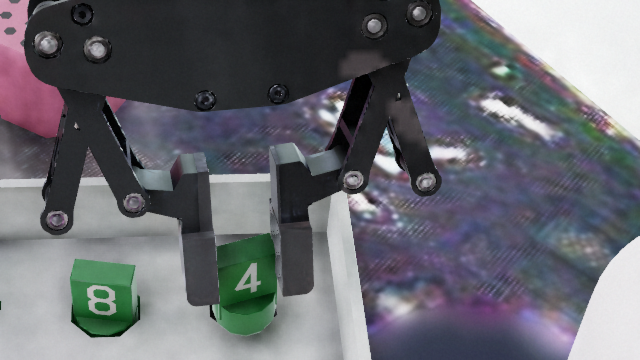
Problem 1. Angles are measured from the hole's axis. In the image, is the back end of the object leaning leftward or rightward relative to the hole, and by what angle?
Leftward, 2.2°

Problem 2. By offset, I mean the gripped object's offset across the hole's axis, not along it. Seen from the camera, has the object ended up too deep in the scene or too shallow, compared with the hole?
Too shallow
